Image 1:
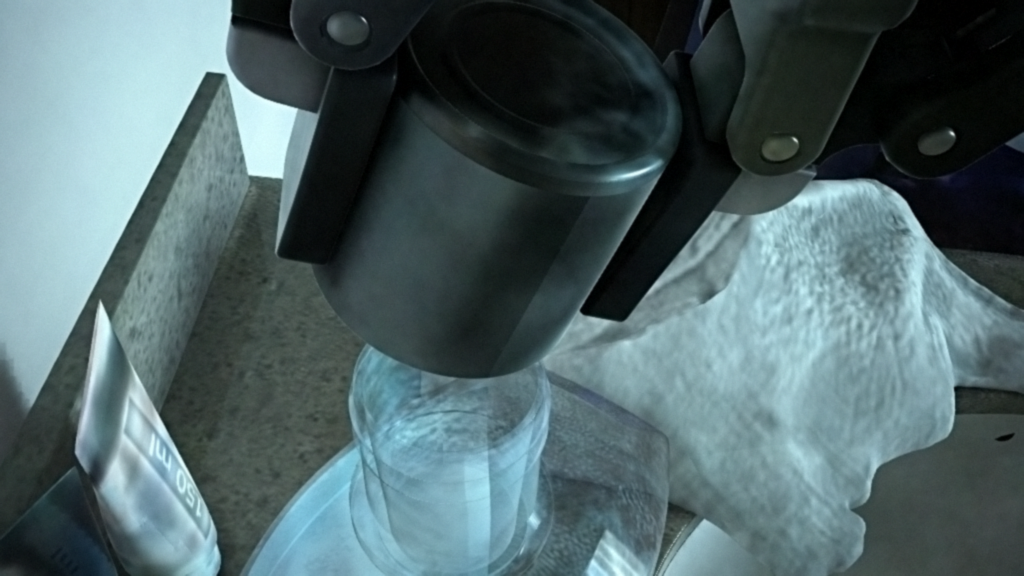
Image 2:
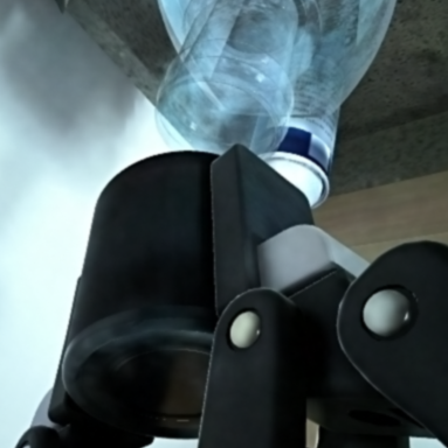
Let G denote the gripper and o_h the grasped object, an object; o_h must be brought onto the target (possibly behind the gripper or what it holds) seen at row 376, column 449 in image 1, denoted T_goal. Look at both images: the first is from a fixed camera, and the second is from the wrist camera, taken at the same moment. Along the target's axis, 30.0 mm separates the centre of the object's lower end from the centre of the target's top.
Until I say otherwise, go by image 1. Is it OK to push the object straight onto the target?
Not yet. Swing the object's tail end 18 deg left and 2 deg away from the camera, pivoting on its leading end. Then slide it straight on.
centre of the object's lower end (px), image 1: (444, 266)
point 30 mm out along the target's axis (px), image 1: (447, 263)
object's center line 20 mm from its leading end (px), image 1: (486, 179)
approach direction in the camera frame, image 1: [-0.03, 0.66, 0.75]
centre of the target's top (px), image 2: (215, 130)
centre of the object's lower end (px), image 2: (185, 222)
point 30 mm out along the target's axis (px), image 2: (184, 220)
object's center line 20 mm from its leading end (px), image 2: (181, 290)
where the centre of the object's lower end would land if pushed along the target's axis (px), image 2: (216, 133)
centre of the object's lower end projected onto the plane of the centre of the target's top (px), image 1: (446, 380)
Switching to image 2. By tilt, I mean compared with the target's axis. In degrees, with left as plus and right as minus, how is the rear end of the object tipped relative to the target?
-11°
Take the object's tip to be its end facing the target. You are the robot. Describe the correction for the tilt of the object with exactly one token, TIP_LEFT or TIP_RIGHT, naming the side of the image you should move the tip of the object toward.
TIP_RIGHT
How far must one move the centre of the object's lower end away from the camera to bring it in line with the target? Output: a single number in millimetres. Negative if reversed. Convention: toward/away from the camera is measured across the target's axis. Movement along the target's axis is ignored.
-1
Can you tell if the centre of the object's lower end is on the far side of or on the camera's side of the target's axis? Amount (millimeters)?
1 mm to the far side
